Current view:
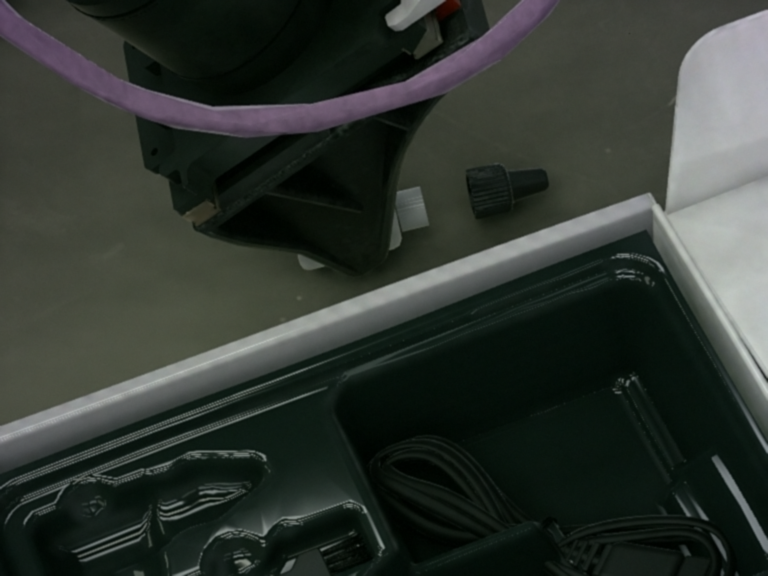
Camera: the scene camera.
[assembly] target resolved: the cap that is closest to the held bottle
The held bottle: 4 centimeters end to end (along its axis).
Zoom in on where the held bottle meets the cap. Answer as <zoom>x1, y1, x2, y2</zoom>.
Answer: <zoom>380, 140, 510, 270</zoom>
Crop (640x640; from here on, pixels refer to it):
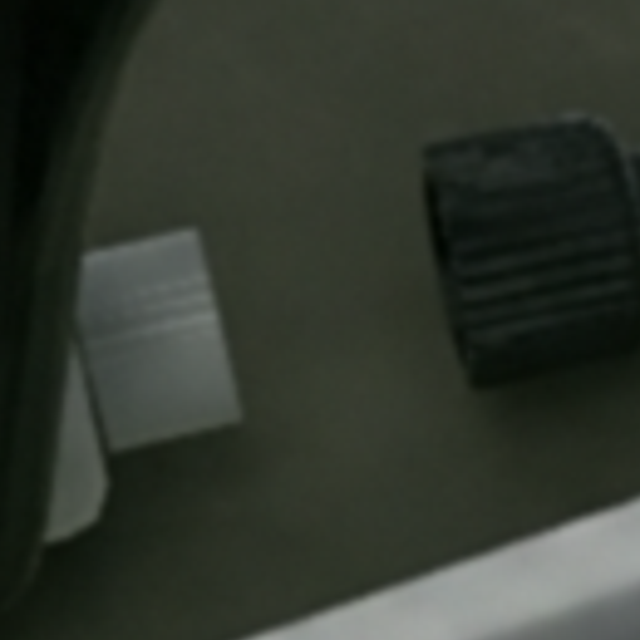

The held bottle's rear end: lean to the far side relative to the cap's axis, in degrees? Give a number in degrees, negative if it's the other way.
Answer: 4

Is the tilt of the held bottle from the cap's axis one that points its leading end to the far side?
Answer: No

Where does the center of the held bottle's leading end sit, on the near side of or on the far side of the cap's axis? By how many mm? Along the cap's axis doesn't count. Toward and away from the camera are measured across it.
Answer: Unclear from this view: probably between 11.0 mm to the near side and 5.0 mm to the far side. I'd look again from closer, or from another side.

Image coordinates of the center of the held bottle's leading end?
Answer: (218, 324)

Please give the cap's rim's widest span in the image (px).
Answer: 209 px

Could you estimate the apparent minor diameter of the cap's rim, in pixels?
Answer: 17 px

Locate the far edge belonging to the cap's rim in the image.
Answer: (436, 270)

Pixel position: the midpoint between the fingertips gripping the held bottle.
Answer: (24, 388)

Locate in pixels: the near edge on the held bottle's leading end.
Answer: (219, 324)

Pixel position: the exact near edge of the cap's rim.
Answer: (454, 267)

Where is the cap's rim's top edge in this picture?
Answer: (424, 165)

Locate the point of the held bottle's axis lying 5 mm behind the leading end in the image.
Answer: (138, 343)

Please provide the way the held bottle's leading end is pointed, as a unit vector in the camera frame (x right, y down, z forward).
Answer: [0.97, -0.24, -0.02]

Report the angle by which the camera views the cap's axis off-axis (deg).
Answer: 85 deg

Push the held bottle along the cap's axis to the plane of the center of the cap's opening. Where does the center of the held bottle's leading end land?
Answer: (457, 275)
